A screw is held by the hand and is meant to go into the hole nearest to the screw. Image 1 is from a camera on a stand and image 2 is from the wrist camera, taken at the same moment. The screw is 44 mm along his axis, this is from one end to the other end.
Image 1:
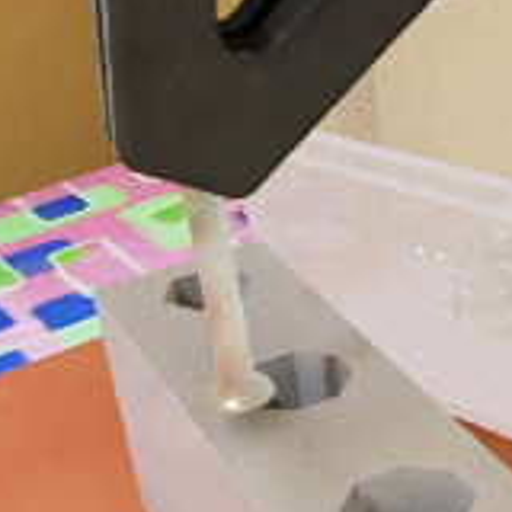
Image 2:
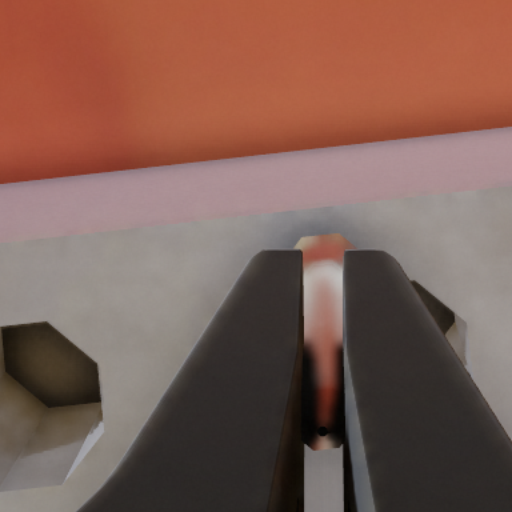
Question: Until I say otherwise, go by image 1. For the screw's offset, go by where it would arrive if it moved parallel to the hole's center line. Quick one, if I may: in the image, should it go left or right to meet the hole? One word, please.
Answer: right
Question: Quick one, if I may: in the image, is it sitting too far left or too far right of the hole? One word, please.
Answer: left
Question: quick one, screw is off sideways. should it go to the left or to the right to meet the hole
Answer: to the right
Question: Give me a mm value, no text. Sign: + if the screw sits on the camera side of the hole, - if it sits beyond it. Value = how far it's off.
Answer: 7
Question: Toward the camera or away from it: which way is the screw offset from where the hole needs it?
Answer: Toward
